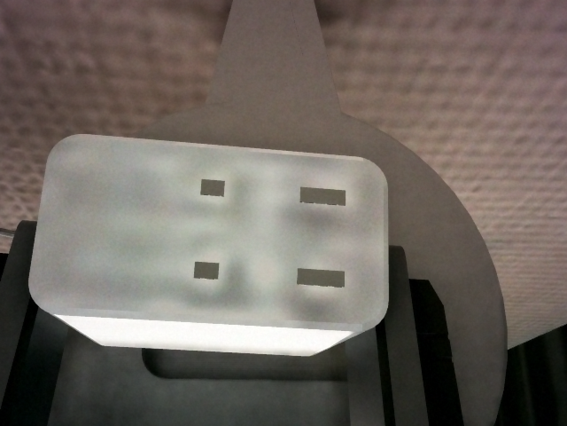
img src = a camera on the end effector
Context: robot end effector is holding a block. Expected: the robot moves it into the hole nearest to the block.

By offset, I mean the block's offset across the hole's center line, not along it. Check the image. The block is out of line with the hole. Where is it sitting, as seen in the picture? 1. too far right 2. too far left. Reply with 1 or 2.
2
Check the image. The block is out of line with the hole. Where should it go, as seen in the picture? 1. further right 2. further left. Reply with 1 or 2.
1
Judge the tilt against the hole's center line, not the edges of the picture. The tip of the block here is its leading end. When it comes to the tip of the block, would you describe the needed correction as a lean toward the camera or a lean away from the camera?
Toward
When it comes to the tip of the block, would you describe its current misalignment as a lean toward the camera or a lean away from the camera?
Away
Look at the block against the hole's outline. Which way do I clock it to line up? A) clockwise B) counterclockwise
B
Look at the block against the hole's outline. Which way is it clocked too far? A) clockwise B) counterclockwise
A
